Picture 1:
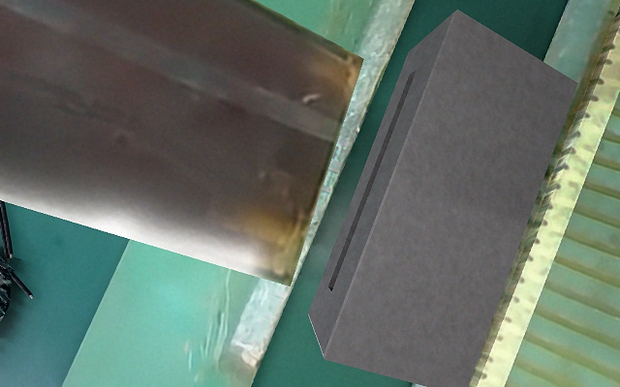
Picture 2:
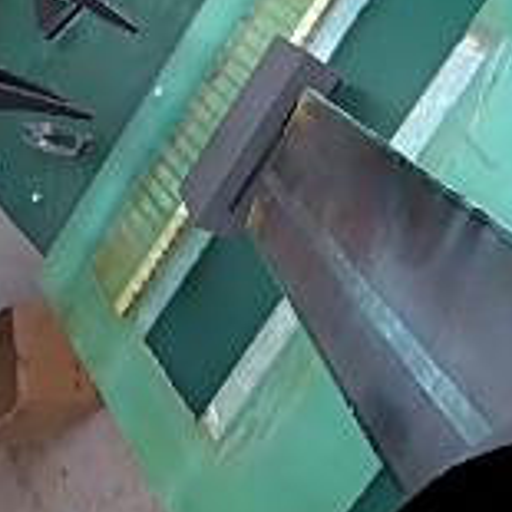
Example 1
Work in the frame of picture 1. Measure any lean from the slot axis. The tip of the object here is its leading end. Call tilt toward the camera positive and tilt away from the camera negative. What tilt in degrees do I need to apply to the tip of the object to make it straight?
+2°
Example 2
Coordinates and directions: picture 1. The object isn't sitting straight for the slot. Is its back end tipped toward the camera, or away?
Toward
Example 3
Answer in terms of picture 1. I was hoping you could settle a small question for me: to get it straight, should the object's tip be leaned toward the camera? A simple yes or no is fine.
Yes
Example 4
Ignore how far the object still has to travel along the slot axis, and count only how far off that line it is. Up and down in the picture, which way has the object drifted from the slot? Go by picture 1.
Down
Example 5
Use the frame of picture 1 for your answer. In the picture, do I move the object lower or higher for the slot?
Move it higher in the picture.
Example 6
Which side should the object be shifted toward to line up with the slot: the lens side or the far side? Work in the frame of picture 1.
the far side
